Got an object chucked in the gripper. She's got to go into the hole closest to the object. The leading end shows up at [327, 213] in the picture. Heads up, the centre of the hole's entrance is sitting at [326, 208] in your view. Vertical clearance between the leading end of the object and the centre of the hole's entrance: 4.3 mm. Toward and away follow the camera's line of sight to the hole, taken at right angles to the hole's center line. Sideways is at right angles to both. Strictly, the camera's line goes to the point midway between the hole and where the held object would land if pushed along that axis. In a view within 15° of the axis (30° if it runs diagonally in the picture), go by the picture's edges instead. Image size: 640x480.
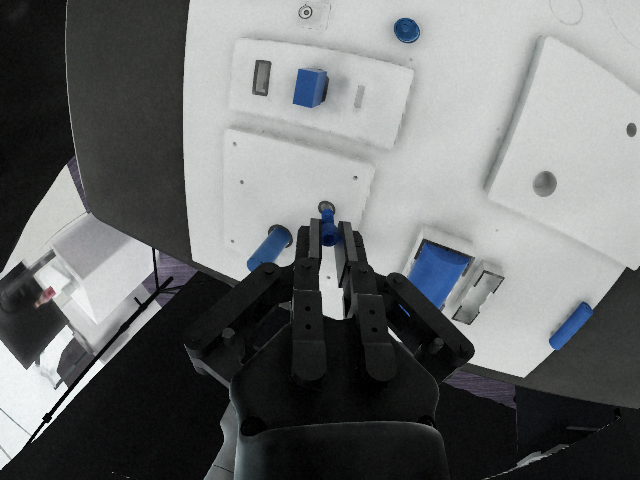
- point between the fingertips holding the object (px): [328, 238]
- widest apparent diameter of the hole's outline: 13 px
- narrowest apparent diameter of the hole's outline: 10 px
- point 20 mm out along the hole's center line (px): [317, 222]
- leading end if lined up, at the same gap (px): [324, 211]
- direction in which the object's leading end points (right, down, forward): [0.00, -0.62, 0.79]
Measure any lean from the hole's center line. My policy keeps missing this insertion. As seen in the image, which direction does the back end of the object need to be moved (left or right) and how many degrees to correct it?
Left, 18.4 degrees
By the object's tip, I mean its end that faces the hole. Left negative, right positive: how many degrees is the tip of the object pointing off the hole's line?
-18.4°
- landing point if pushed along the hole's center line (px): [329, 210]
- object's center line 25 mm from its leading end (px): [328, 235]
